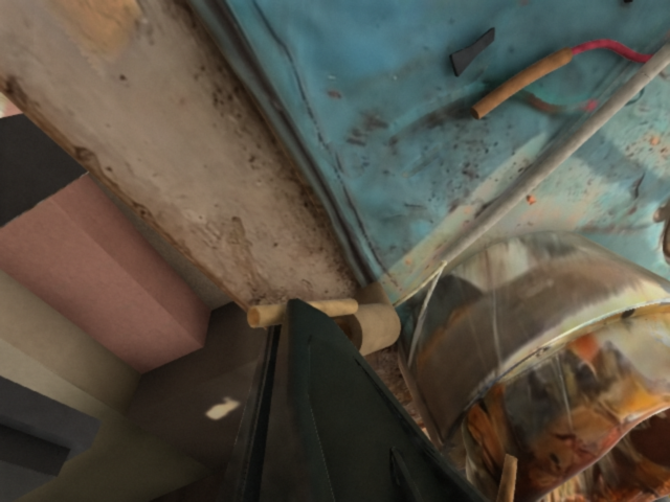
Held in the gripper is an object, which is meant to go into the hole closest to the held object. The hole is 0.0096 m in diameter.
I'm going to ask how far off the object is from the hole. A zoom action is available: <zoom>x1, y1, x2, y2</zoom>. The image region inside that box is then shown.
<zoom>290, 250, 450, 410</zoom>
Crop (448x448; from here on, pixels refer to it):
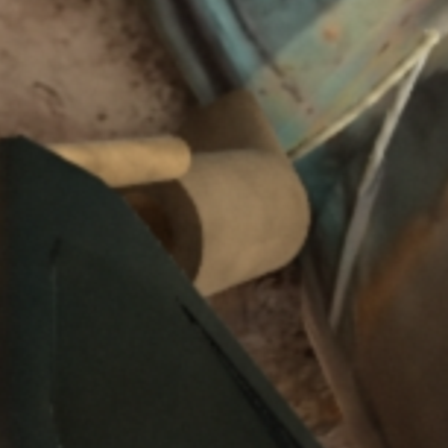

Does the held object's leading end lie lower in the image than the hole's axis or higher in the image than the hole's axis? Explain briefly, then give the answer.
Leading end at [173, 157], hole at [137, 236]
Gap along the axis ≈ 1.6 mm
Pushed straight in, it lands at [180, 156]
Its miss has a component of 71.8 px up in the image
Scale that way ≈ 9.2 px/mm
Offset = 71.8 / 9.2 = 7.8 mm
=> higher

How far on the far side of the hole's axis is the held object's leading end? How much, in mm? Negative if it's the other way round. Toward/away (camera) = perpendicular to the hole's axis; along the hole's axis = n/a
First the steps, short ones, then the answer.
Leading end at [173, 157], hole at [137, 236]
Gap along the axis ≈ 1.6 mm
Pushed straight in, it lands at [180, 156]
Its miss has a component of 55.7 px towards the camera
Scale that way ≈ 7.62 px/mm
Offset = 55.7 / 7.62 = 7.3 mm
=> -7.3

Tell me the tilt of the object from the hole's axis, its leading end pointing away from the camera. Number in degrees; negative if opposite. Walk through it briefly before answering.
If it were straight, the object would be seen about 30° from end-on
It's seen about 36° from end-on
Its rear end leans 36 - 30 = 6° away from the camera, so its leading end points towards the camera
=> -6
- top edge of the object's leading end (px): [169, 136]
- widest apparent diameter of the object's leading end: 42 px
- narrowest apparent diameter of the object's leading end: 34 px
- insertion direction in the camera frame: [0.55, 0.10, 0.83]
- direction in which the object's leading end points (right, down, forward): [0.62, 0.08, 0.78]
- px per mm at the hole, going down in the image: 9.2
